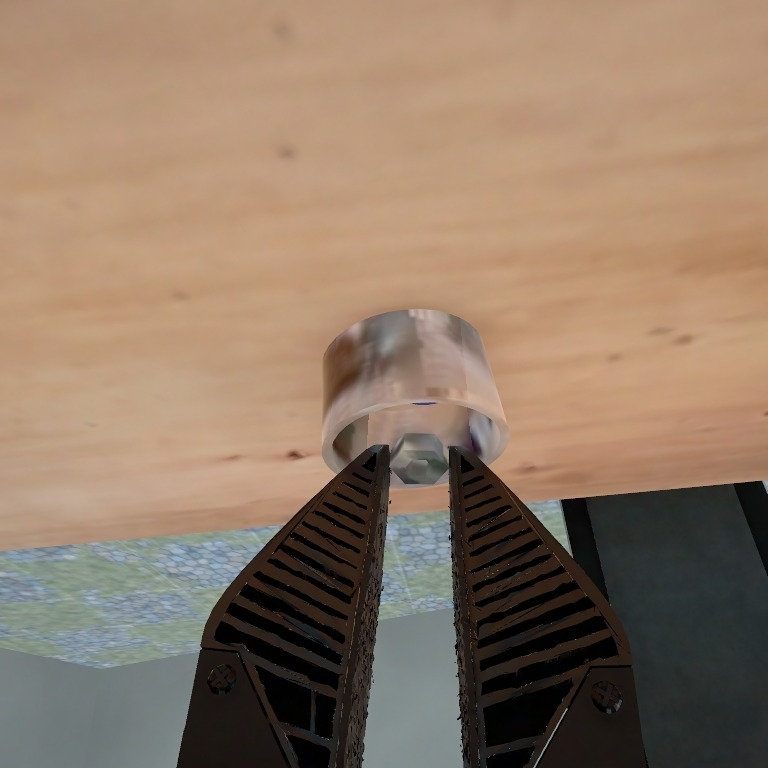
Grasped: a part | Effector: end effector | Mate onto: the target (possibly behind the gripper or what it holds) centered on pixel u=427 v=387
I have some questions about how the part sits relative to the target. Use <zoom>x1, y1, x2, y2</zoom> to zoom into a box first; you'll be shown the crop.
<zoom>300, 330, 470, 500</zoom>
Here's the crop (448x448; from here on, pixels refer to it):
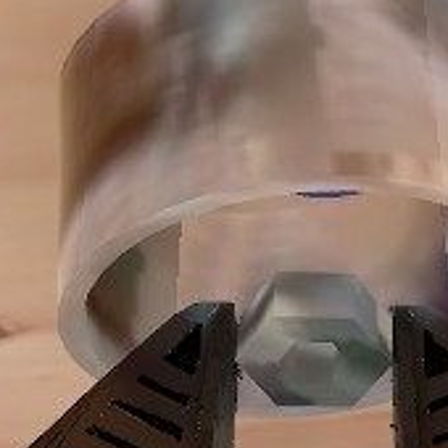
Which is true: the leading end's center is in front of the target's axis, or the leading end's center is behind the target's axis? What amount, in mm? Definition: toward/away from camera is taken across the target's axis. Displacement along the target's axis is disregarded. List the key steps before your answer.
Leading end at (315, 318), target at (336, 152)
Gap along the axis ≈ 17.2 mm
Pushed straight on, it lands at (300, 150)
Its miss has a component of 5.3 px toward the viewer
Scale that way ≈ 6.06 px/mm
Offset = 5.3 / 6.06 = 0.9 mm
=> 0.9 mm in front
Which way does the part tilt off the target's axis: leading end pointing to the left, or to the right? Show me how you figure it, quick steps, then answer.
Leading end at (315, 318)
10 mm back along its center line: (312, 410)
If it were straight, that would be at (325, 426)
The difference has a component of 11.0 px to the left
At about 12.3 px/mm, that's 11.0 / 12.3 = 0.9 mm
Its rear end leans asin(0.9 / 10) = 5° that way, so its leading end points to the right
=> Right
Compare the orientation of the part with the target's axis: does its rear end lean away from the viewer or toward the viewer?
Toward
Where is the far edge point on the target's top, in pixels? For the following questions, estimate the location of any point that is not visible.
(340, 198)
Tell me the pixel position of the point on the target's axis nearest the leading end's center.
(354, 319)
